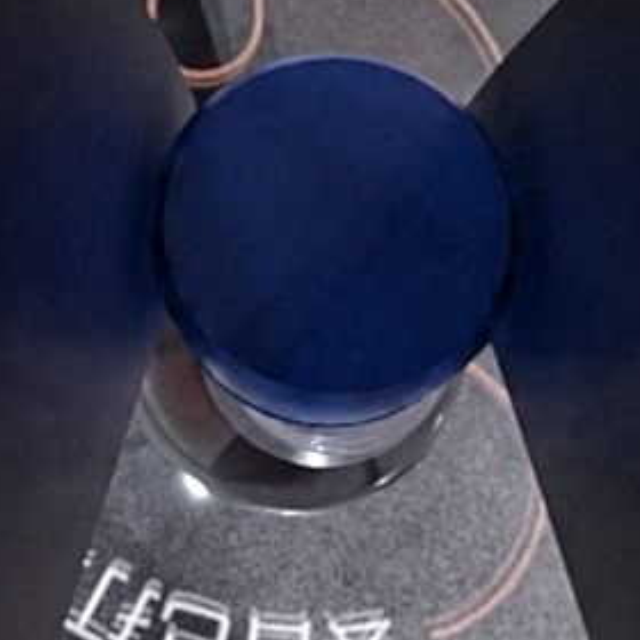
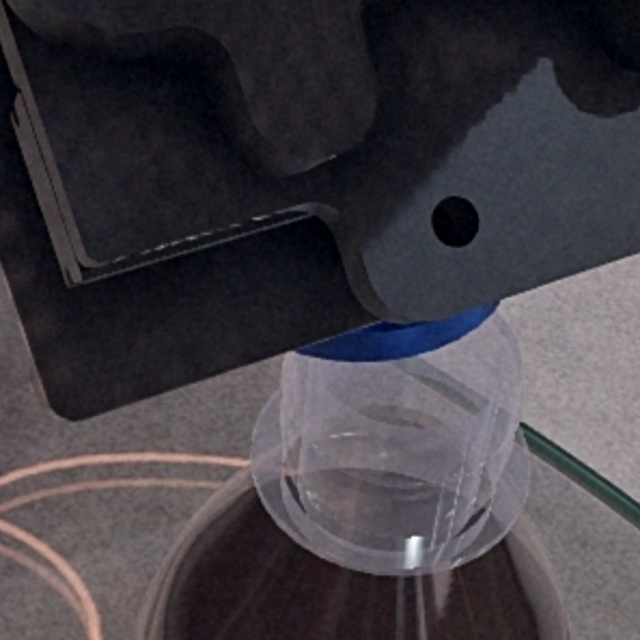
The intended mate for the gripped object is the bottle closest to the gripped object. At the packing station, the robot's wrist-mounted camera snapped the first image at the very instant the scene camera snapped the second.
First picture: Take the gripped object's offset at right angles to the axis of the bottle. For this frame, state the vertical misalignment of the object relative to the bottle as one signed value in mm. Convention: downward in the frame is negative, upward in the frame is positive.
+6.2 mm
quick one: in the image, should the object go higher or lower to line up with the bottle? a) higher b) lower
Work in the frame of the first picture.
b
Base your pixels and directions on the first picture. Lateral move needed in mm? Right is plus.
3.1 mm
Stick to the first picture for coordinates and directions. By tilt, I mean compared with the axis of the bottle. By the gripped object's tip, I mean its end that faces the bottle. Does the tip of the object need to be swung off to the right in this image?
No.
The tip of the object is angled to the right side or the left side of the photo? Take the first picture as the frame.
It is angled to the right side.
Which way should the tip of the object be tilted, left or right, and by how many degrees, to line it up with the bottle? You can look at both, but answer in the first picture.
Left, 4 degrees
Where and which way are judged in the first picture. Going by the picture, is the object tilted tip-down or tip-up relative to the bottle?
tip-down
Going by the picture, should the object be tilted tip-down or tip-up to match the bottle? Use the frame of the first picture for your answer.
tip-up
